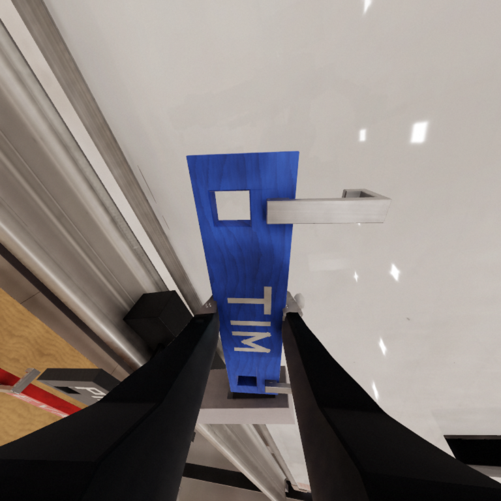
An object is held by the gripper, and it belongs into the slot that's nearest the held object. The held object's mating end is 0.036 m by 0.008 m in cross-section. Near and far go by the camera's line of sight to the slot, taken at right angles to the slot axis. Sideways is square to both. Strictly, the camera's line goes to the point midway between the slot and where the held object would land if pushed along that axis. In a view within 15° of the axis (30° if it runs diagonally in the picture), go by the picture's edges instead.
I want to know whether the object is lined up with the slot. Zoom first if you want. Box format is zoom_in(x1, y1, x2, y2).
zoom_in(100, 230, 310, 440)
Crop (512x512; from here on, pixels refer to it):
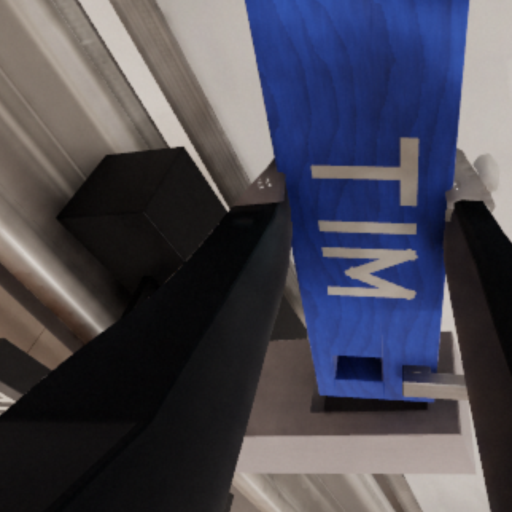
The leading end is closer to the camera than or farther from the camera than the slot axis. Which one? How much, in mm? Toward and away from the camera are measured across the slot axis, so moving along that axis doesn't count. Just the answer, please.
Closer, 4.7 mm
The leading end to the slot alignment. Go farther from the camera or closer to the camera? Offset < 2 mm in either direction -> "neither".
Farther
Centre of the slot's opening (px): (368, 390)
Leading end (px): (376, 384)
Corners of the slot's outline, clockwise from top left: (315, 372), (425, 367), (427, 410), (309, 412)
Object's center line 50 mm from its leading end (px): (372, 291)
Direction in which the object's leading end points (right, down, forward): [0.04, 0.87, 0.49]
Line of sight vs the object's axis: 22.7°
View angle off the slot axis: 24.5°
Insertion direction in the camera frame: [0.25, 0.82, 0.51]
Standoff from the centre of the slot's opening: 9.3 mm
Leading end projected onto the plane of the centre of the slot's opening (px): (383, 396)
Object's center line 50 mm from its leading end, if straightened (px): (330, 301)
